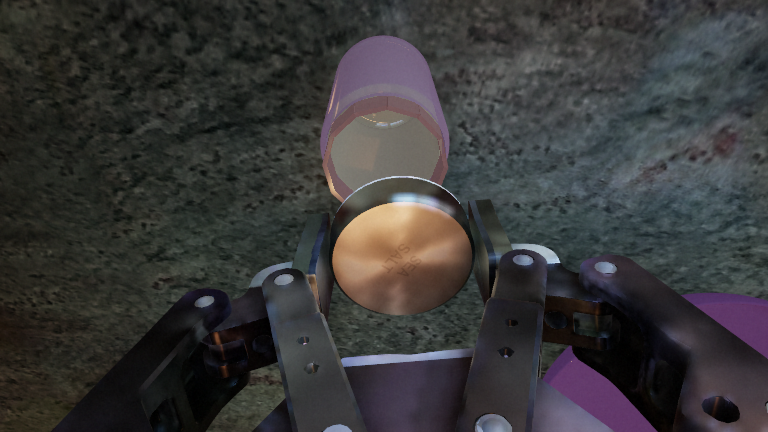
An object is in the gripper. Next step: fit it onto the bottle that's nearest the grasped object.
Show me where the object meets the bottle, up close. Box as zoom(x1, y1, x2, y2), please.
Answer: zoom(190, 60, 520, 390)
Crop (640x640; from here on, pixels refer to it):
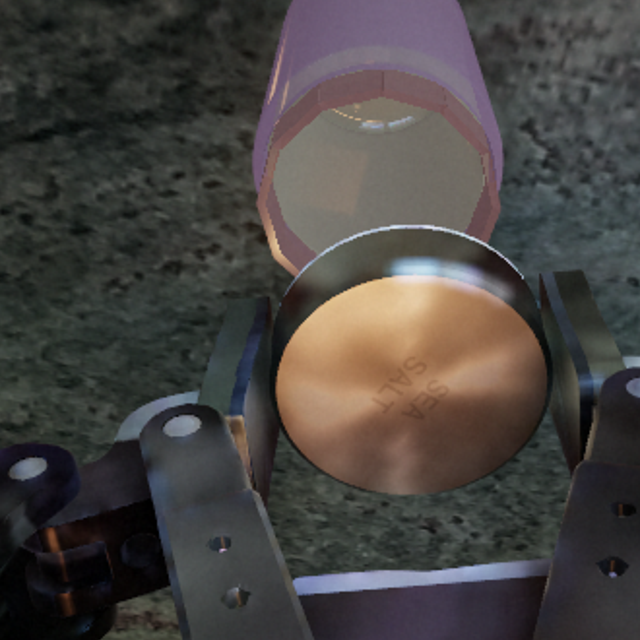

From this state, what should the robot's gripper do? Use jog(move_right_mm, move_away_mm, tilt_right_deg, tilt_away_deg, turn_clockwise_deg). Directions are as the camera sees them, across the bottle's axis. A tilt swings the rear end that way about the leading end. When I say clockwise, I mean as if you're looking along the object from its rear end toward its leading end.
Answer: jog(-3.5, -23.6, -1, -2, 0)
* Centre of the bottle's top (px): (378, 205)
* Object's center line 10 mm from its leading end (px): (410, 377)
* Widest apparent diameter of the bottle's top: 240 px
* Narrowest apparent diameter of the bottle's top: 218 px
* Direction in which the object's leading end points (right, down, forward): [-0.03, -0.52, 0.85]

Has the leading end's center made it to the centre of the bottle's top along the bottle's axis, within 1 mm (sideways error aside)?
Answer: No
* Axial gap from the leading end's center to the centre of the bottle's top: 3.7 mm
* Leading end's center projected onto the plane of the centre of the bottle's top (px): (406, 331)
